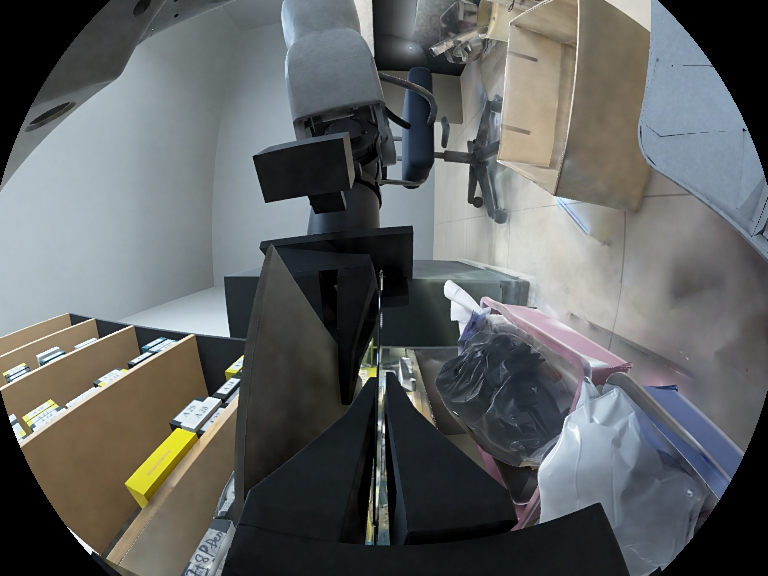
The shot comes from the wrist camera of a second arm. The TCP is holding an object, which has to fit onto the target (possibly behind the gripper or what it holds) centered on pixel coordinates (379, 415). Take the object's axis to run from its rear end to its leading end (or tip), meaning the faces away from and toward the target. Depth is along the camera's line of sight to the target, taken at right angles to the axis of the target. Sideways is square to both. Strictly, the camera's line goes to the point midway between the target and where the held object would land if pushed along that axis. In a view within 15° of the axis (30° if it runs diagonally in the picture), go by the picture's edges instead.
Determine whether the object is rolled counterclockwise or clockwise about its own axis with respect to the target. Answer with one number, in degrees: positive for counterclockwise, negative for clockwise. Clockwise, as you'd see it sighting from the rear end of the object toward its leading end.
0
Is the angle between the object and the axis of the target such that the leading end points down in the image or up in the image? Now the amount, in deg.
Up, 4°
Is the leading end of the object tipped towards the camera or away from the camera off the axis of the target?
Towards
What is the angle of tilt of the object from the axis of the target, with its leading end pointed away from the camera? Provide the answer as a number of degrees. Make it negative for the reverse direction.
-5
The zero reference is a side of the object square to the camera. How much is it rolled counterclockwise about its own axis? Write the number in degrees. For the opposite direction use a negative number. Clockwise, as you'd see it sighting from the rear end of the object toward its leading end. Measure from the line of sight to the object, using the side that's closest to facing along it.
+5
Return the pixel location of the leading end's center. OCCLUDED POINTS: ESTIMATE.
(338, 418)
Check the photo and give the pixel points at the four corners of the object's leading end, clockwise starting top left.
(275, 245), (363, 379), (365, 473), (247, 549)
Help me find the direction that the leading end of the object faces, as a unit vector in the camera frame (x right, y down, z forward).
[1.00, -0.08, -0.05]
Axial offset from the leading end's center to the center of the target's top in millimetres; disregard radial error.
22.7 mm
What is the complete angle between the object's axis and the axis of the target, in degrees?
6°
